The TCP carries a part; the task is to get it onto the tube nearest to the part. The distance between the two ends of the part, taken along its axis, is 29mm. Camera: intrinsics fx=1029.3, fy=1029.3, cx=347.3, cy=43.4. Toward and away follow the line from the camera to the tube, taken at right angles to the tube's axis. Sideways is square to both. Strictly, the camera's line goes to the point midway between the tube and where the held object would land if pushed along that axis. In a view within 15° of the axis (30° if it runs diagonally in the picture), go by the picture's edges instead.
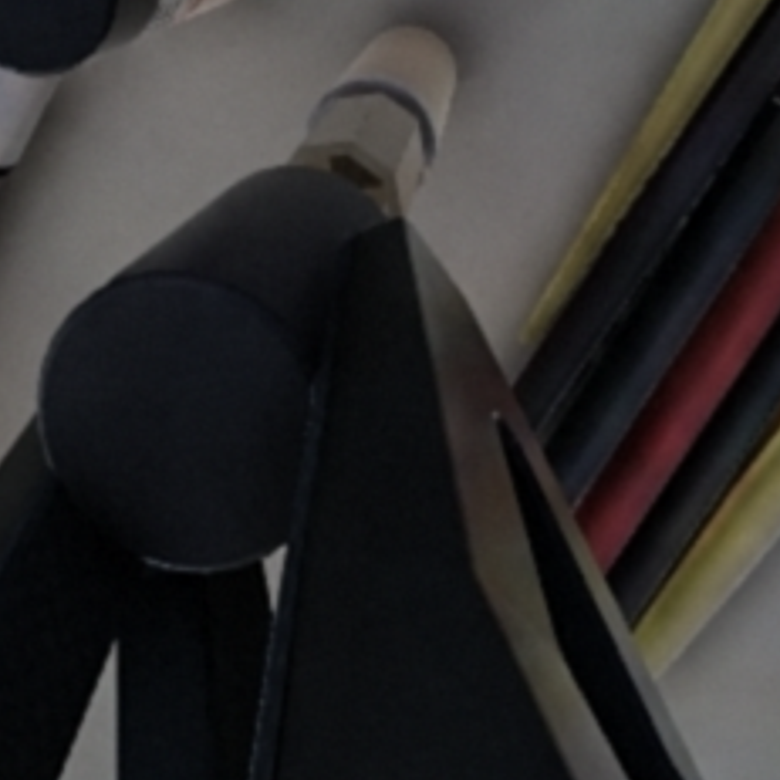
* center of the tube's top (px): (334, 207)
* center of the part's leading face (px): (300, 269)
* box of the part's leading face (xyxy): [198, 163, 407, 373]
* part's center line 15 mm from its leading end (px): (248, 336)
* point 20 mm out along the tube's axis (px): (294, 280)
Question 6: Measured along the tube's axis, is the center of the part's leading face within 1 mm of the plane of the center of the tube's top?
no
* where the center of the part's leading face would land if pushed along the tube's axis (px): (334, 208)
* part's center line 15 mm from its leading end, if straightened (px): (258, 345)
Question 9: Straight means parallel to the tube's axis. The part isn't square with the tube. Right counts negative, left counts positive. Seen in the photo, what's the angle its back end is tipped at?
4°
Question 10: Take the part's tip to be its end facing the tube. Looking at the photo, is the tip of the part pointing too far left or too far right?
It's pointing too far right.
